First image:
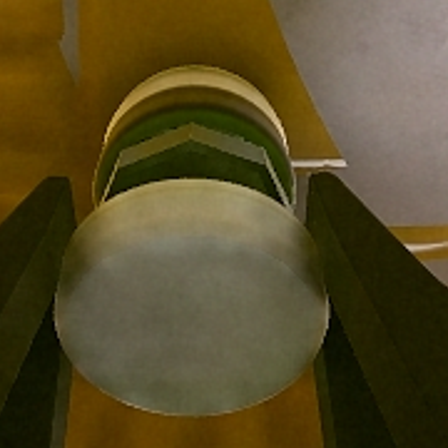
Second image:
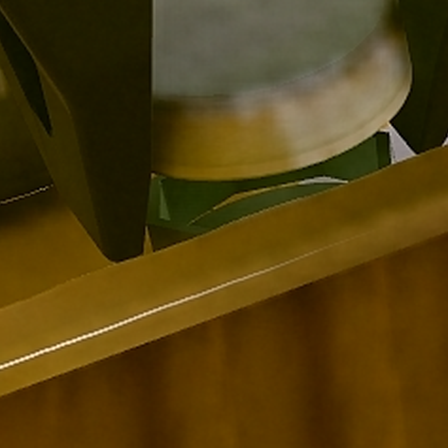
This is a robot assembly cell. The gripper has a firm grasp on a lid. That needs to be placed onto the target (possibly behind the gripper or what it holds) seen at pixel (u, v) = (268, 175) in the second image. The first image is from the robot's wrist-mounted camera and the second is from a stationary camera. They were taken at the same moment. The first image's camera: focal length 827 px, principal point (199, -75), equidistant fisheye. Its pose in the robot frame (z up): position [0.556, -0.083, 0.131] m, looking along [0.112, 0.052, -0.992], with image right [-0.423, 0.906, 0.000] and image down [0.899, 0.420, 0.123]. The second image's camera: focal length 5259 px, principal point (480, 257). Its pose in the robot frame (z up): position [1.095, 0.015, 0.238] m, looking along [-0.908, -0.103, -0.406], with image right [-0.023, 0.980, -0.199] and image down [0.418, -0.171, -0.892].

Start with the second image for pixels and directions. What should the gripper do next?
Swing the lid's back end 3 degrees to the left and 8 degrees further from the camera, pivoting on its leading end. Shift the lid 2.2 mm further from the camera. Then guide it straight on.
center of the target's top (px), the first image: (194, 232)
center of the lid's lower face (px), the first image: (191, 284)
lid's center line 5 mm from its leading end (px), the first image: (191, 310)
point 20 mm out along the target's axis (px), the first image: (193, 314)
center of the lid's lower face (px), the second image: (253, 97)
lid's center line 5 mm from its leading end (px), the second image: (245, 55)
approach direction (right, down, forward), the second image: [0.20, 0.89, 0.41]
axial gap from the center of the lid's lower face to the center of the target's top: 9.7 mm
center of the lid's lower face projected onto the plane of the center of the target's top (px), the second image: (274, 183)
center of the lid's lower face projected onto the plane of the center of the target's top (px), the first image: (192, 247)

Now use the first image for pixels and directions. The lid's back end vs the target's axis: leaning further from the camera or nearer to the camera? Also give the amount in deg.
further, 9 degrees
